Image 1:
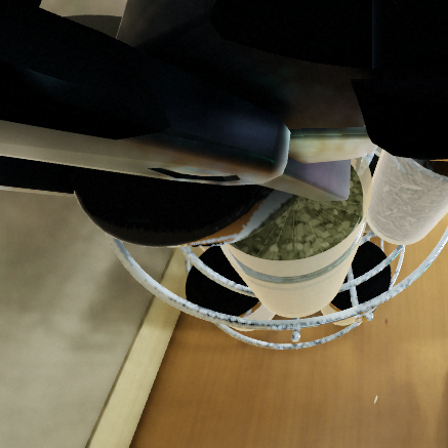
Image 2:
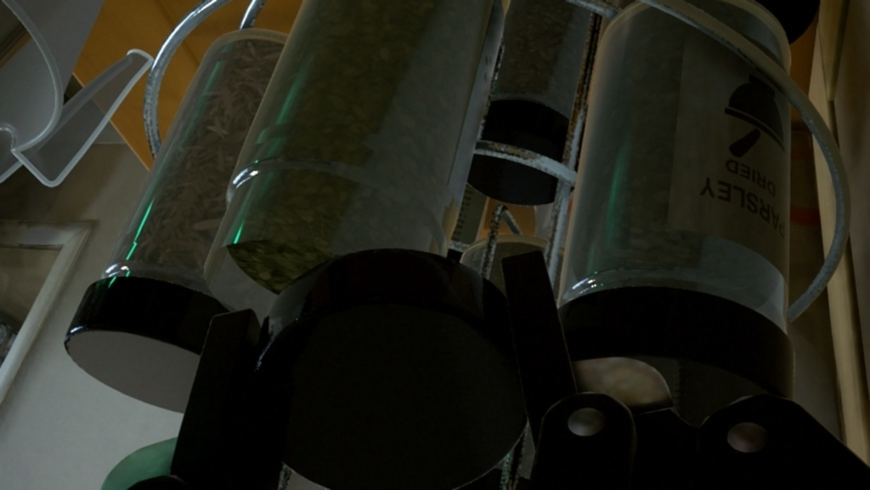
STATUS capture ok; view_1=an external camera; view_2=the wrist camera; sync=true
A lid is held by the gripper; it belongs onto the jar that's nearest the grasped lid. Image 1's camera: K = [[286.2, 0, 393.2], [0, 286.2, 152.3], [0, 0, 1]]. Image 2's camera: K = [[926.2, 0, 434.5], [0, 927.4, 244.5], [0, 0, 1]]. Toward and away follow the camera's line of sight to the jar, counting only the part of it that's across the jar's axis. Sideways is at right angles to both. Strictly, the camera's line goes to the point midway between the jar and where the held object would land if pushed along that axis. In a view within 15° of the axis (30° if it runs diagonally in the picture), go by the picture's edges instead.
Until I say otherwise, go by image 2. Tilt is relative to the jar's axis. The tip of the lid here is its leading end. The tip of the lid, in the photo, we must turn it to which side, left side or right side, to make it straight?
right
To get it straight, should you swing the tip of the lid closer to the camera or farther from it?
closer
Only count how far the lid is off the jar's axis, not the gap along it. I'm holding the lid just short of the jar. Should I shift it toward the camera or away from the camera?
I should shift it away from the camera.
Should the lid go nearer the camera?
No
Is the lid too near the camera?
Yes
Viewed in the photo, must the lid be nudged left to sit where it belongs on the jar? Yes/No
Yes
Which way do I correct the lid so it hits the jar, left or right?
left
